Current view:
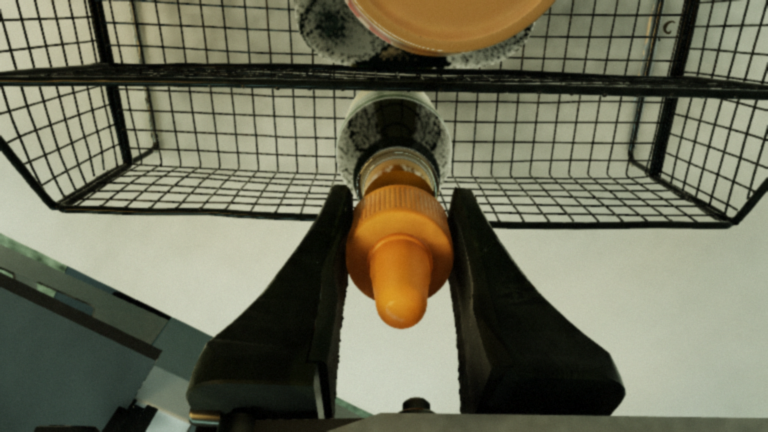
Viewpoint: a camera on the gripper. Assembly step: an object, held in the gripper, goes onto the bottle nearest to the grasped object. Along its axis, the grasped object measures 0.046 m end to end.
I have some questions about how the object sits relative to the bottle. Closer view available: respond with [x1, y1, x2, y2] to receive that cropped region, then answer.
[280, 150, 550, 420]
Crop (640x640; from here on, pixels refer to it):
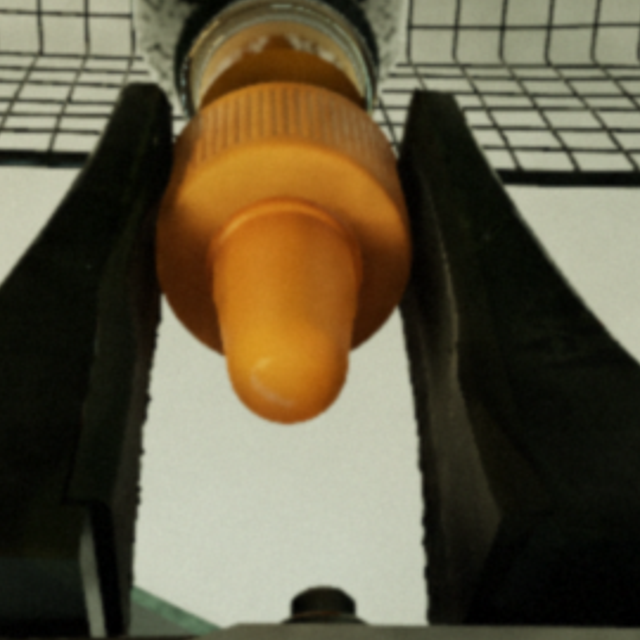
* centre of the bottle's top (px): (281, 132)
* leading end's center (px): (281, 195)
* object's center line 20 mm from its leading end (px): (285, 266)
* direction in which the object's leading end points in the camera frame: [0.01, -0.38, 0.93]
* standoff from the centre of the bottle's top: 18.7 mm
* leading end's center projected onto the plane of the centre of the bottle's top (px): (276, 142)
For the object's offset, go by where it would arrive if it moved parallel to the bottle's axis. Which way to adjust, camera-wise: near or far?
Near.
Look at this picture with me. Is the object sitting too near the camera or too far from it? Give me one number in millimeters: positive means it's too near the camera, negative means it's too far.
-1.5 mm
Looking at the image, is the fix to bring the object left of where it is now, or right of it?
The fix is to bring it right.
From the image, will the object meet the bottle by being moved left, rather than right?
No
